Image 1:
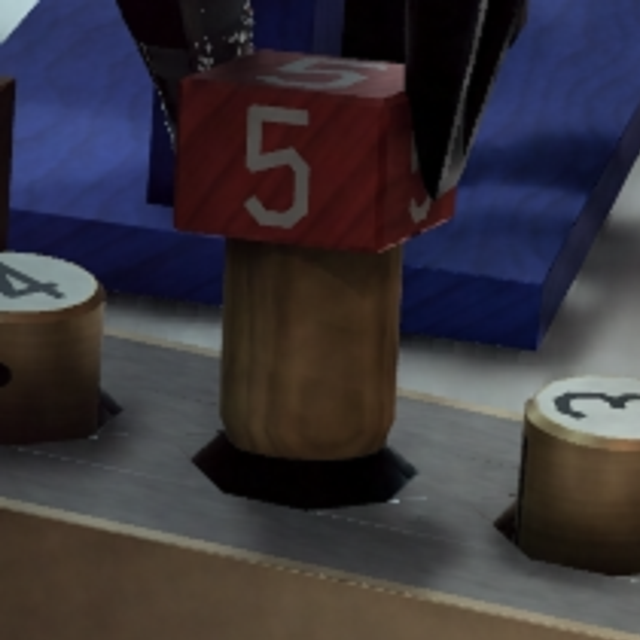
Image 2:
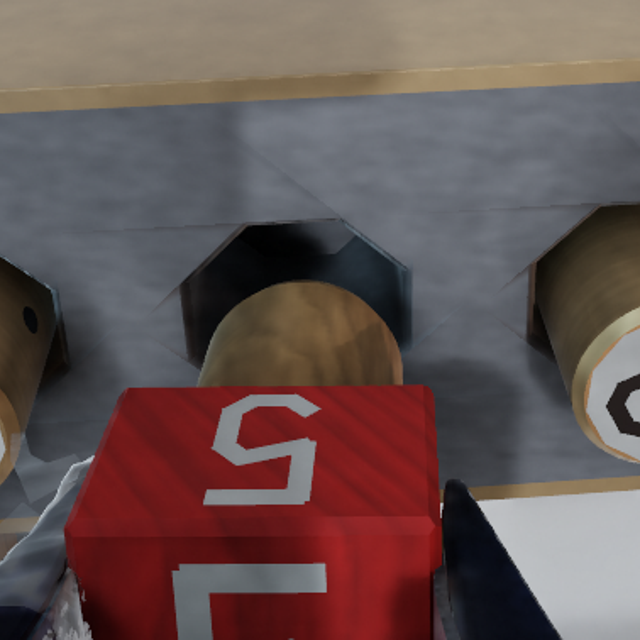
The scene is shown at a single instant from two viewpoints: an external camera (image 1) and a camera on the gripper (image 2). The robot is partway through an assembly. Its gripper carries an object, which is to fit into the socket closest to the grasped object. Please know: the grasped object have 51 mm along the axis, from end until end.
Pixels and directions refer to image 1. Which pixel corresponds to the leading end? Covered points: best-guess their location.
(305, 443)

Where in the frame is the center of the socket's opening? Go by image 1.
(304, 466)

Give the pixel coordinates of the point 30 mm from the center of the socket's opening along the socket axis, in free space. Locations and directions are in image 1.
(319, 261)

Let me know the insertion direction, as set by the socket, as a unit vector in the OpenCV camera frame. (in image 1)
[-0.10, 0.92, 0.37]

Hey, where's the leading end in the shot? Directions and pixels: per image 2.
(306, 355)

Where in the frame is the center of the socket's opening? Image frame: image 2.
(298, 318)

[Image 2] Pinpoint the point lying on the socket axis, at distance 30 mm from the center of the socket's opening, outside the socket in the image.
(301, 494)

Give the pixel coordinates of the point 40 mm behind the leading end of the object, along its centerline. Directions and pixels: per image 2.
(273, 583)

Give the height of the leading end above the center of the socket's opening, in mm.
4 mm

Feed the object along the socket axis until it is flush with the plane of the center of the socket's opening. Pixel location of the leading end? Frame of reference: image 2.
(306, 333)

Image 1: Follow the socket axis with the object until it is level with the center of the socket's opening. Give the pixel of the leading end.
(303, 473)

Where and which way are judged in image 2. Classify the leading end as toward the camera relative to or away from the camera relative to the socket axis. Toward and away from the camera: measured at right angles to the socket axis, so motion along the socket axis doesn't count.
Away

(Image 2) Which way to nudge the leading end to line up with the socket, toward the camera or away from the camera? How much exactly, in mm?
Toward, 2 mm

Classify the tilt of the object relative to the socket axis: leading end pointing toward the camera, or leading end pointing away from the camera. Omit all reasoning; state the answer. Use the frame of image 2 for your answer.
Away

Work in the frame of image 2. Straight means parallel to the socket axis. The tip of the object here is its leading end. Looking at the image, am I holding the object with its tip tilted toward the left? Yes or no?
No

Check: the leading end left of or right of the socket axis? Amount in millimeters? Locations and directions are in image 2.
Right, 1 mm

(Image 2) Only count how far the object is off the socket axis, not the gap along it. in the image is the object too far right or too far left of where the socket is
too far right

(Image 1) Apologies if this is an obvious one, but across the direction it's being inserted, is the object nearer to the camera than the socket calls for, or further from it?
nearer

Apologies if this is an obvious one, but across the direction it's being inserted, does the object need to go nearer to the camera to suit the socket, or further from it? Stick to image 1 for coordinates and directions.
further
